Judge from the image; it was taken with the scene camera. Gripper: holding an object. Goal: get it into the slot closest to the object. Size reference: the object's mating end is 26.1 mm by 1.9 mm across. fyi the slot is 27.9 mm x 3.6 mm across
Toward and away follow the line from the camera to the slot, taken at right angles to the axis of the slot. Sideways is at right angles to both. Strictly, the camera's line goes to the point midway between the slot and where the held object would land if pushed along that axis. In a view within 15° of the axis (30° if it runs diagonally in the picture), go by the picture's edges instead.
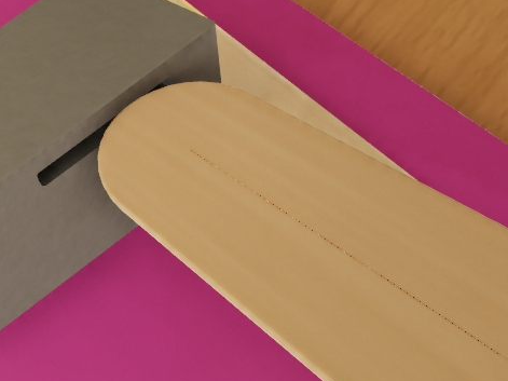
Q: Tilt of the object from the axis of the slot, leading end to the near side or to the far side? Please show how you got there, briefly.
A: If it were straight, the object would be seen about 50° from end-on
It's seen about 56° from end-on
Its back end leans 56 - 50 = 6° to the far side, so its leading end points to the near side
Answer: Near side

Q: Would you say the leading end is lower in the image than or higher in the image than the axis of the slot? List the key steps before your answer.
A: Leading end at (126, 109), slot at (106, 131)
Gap along the axis ≈ 1.3 mm
Pushed straight in, it lands at (121, 106)
Its miss has a component of 29.3 px toward the top of the picture
Scale that way ≈ 6.26 px/mm
Offset = 29.3 / 6.26 = 4.7 mm
Answer: Higher
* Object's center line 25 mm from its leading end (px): (260, 200)
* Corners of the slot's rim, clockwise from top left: (35, 174), (170, 75), (173, 91), (42, 187)
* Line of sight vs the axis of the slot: 50°
